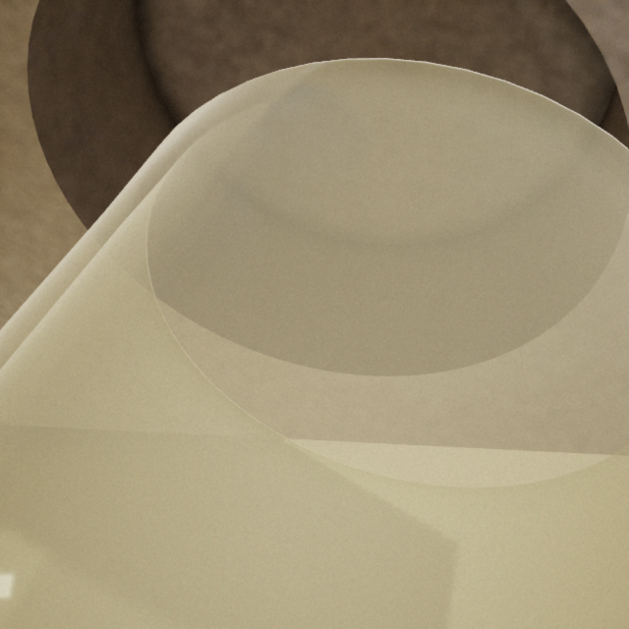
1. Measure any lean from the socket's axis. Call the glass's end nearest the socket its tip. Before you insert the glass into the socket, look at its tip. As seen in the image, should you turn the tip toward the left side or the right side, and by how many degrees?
The left side, 3 degrees

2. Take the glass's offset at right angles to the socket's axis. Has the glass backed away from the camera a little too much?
Yes

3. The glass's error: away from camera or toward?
Away from the camera.

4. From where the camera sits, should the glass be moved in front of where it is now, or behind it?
in front

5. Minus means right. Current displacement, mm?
-13.5 mm

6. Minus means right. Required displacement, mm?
13.5 mm

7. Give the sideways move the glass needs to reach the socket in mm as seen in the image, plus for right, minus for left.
-13.5 mm

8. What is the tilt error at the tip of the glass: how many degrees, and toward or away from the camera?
5° away from the camera

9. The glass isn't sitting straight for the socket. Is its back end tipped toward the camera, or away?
Toward

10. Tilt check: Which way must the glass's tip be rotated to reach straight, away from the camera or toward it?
The tip must be rotated 5° toward the camera.
